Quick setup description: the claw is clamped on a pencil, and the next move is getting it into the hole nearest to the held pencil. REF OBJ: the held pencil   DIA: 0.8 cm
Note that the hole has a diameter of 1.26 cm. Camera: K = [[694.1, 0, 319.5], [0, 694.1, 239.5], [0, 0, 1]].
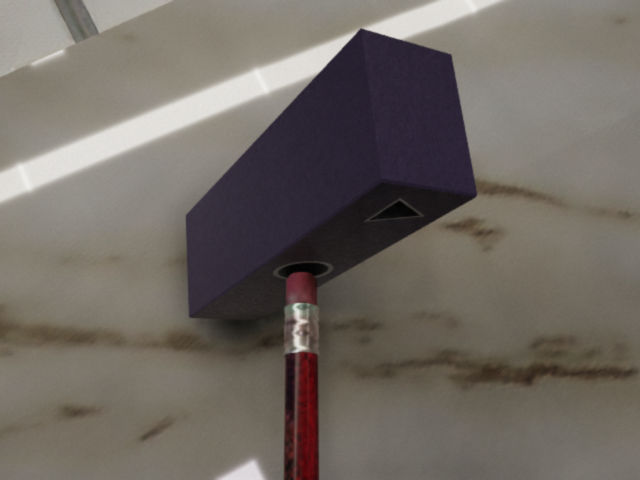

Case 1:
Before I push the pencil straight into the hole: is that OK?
Not yet. Tilt the pencil's tail end 5° right and 5° to the far side, pivoting on its leading end. Shift the pencil 8.1 mm to the far side. Then guide it straight in.

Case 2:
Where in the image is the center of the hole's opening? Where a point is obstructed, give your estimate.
(303, 270)

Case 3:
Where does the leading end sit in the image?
(301, 276)

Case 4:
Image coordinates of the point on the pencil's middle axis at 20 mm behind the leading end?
(301, 359)

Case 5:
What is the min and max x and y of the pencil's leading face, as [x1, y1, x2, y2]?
[286, 270, 316, 281]

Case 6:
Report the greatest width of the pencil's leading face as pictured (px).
30

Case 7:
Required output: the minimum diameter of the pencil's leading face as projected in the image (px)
11

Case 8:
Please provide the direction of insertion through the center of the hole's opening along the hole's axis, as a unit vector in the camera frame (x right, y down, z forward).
[-0.09, -0.94, 0.33]

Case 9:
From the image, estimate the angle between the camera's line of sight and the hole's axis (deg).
73

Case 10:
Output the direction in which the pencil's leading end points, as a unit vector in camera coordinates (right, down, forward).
[-0.01, -0.91, 0.41]

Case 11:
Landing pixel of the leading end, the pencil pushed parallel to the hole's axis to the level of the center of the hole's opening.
(300, 260)

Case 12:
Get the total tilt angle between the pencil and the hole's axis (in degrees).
7
